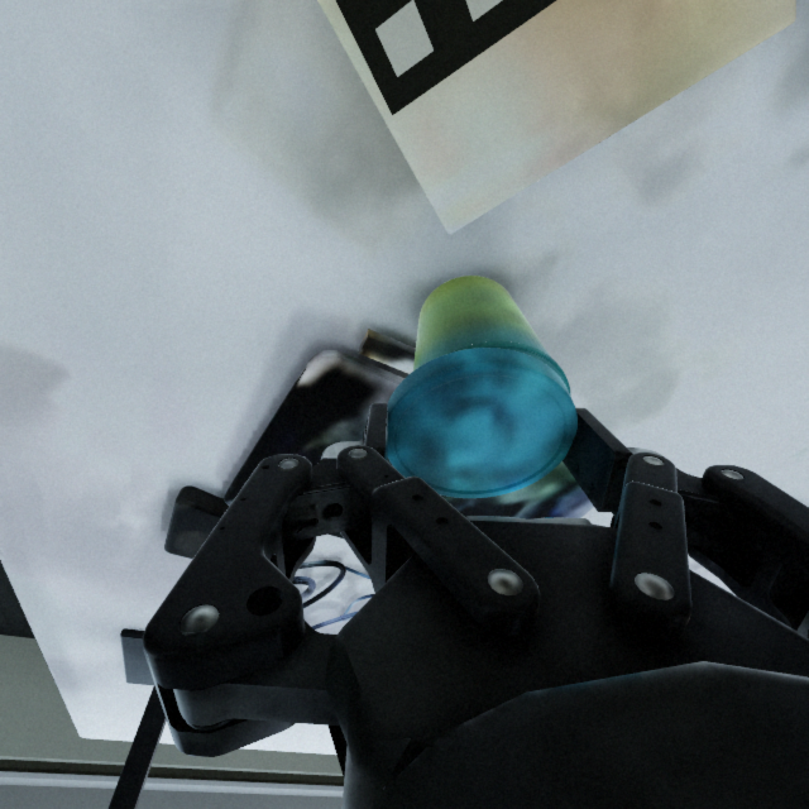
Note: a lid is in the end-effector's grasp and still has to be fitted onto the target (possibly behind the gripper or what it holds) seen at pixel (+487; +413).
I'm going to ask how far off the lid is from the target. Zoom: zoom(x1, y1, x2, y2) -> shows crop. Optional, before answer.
zoom(270, 230, 670, 630)
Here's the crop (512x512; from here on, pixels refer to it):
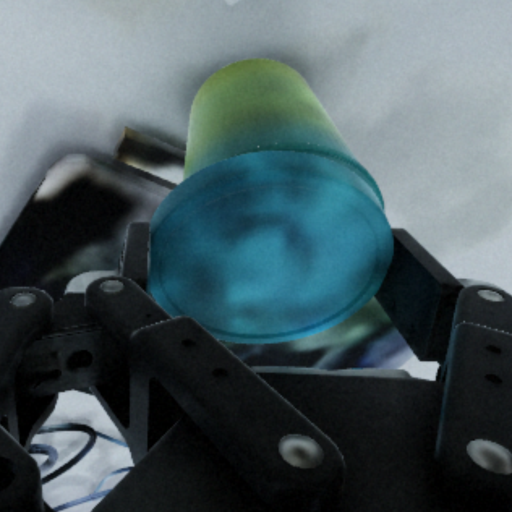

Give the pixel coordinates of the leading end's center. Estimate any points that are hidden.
(263, 248)

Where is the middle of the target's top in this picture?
(278, 234)

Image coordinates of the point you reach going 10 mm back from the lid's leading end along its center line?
(267, 272)

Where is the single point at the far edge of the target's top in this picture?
(291, 300)

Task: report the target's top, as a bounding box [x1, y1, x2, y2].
[174, 148, 384, 301]

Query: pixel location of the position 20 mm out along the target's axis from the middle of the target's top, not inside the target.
(289, 281)

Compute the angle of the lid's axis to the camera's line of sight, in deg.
45°

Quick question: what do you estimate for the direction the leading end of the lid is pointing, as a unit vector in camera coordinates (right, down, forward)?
[0.01, -0.66, 0.75]

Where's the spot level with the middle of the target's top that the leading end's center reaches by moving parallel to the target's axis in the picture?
(259, 230)

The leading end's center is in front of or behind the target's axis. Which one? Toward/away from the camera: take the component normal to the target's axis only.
In front

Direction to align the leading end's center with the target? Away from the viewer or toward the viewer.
Away
